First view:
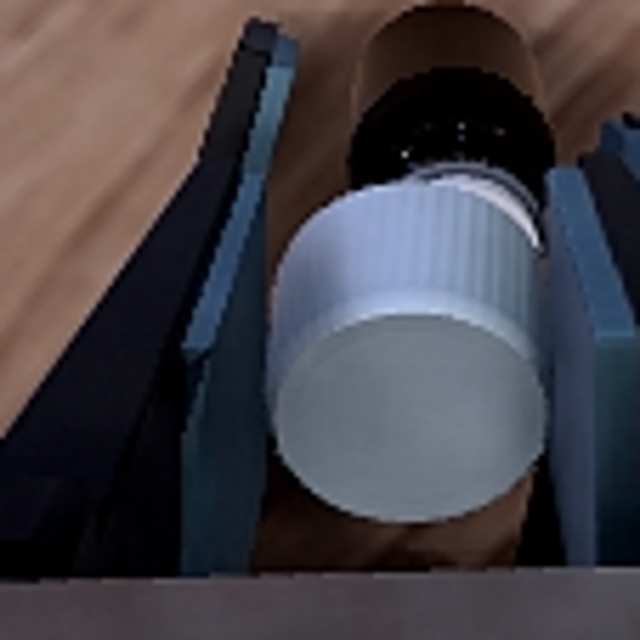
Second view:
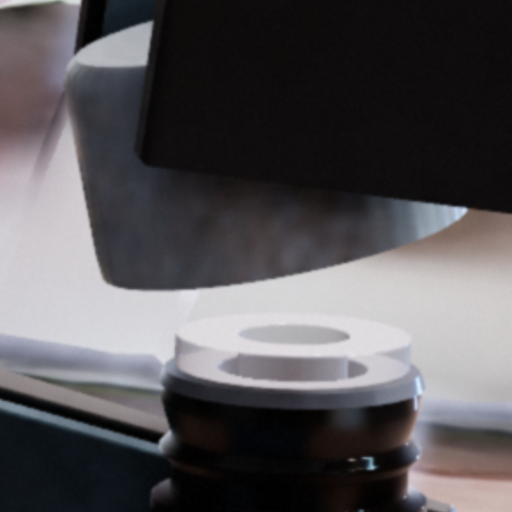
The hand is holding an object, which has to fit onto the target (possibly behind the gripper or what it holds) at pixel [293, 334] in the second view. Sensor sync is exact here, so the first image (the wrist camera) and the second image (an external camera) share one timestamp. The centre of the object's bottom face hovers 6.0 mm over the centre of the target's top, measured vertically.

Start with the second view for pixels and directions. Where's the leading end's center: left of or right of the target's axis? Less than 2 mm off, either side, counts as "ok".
ok
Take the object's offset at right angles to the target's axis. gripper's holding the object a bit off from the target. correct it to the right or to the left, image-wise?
to the right
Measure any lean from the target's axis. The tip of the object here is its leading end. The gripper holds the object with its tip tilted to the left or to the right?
The tip is tilted to the right.
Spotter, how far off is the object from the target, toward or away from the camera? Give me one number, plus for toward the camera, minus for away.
-4.9 mm
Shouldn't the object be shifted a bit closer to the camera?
Yes
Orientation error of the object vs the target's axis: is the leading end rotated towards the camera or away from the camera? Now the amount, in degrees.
1° away
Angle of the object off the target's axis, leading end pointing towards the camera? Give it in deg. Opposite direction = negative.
-1
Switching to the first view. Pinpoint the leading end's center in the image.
[411, 293]
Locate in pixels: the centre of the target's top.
[459, 262]
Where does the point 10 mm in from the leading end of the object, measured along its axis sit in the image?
[411, 369]
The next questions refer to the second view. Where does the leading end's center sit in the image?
[285, 239]
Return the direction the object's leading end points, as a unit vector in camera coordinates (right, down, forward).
[0.18, 0.96, 0.22]
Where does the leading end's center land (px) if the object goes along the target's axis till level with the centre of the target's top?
[283, 321]
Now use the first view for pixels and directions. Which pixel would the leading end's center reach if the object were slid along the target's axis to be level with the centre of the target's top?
[411, 263]
